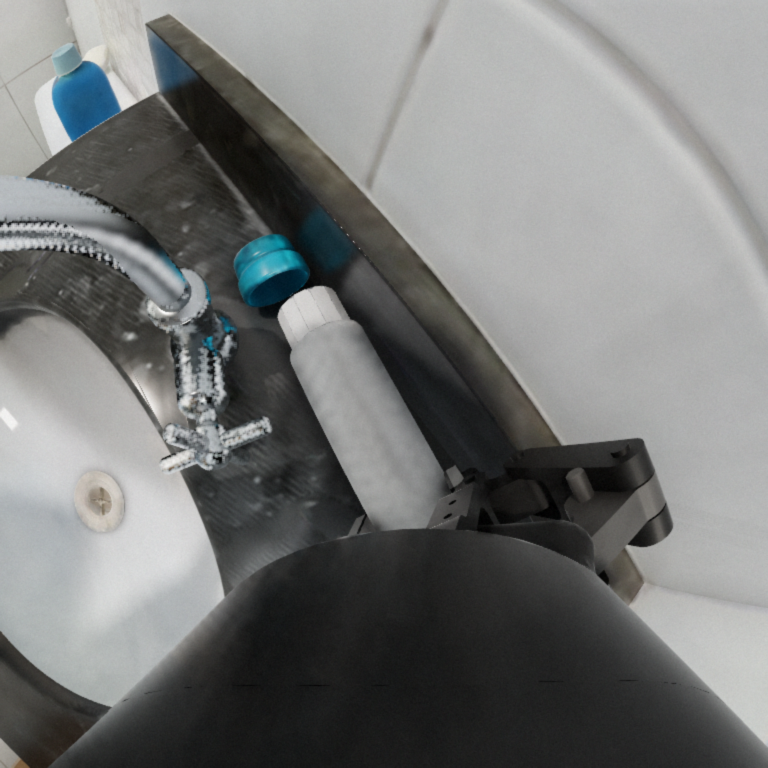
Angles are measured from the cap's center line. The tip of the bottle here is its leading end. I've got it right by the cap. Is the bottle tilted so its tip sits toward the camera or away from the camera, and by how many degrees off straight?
Tip away from the camera, 12°
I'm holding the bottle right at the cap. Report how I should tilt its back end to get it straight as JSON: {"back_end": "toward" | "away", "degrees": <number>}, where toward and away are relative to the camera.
{"back_end": "away", "degrees": 12}
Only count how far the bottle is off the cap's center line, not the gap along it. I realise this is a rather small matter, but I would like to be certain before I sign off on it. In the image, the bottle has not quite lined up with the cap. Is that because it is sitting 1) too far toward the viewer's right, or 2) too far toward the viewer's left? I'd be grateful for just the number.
1
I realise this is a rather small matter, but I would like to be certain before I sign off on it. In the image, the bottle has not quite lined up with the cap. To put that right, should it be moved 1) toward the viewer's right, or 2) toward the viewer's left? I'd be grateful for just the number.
2
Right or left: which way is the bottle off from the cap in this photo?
It's off to the right.
